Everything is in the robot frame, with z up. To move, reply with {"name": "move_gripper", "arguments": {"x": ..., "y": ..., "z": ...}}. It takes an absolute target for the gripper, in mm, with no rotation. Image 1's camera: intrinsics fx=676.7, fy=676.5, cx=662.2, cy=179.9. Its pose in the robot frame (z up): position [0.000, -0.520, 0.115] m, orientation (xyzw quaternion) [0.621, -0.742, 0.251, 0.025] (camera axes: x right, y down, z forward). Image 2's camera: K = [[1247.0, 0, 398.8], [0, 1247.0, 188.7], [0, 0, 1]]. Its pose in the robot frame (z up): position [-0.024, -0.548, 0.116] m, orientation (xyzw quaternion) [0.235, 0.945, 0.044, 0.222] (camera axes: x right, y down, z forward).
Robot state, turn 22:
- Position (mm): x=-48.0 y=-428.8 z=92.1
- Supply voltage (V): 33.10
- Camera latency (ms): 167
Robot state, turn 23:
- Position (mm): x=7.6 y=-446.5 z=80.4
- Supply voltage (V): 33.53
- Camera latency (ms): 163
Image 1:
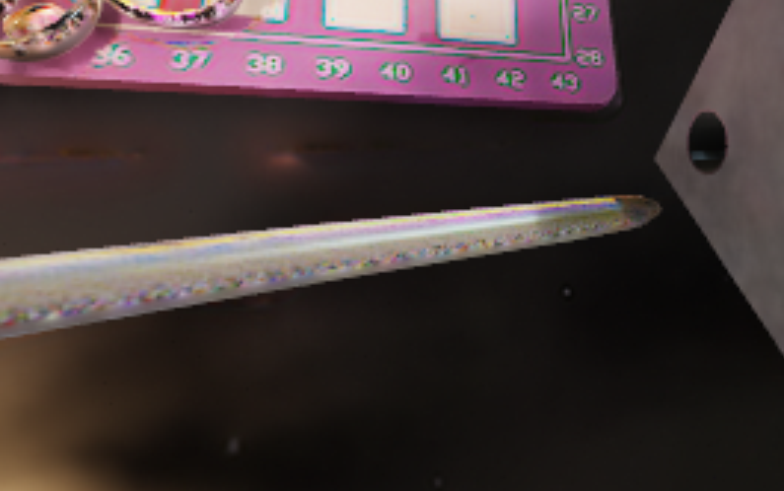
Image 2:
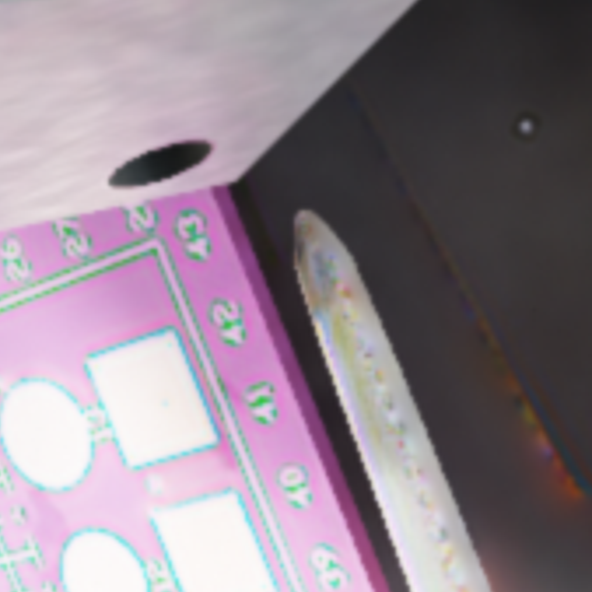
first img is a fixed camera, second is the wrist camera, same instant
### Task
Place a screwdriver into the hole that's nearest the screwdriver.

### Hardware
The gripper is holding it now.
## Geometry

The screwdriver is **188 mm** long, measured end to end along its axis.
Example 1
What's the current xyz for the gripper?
x=7.6 y=-446.5 z=80.4
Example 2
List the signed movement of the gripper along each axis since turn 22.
x=55.6 y=-17.7 z=-11.7
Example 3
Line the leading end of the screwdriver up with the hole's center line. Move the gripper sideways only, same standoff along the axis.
{"name": "move_gripper", "arguments": {"x": 14.6, "y": -447.3, "z": 84.0}}
